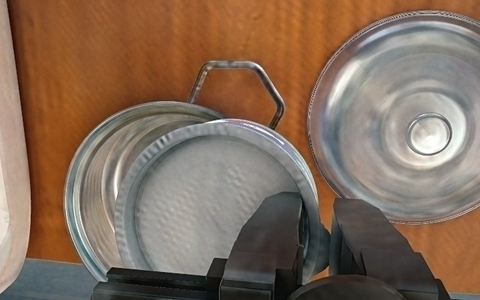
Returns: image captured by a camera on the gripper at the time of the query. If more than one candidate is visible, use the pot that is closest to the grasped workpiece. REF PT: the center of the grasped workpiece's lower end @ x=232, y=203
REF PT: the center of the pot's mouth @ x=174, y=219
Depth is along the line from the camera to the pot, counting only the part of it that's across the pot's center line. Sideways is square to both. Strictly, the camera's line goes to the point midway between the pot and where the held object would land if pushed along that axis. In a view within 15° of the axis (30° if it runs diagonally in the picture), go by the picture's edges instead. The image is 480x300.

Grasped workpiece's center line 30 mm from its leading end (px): x=214, y=229
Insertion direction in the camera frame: [0.14, -0.24, 0.96]
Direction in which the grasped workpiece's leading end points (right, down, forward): [0.16, -0.12, 0.98]
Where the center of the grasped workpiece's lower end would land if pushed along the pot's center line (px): x=237, y=191

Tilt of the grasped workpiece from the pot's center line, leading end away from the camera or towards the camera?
Away

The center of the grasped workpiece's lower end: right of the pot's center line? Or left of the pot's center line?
Right

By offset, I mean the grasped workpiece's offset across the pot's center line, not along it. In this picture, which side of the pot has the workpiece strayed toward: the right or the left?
It has strayed toward the right.

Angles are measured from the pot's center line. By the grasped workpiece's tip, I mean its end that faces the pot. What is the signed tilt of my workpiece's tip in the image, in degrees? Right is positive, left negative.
5°

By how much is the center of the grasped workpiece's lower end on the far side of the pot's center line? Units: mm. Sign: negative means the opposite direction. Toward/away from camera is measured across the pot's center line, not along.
-25.8
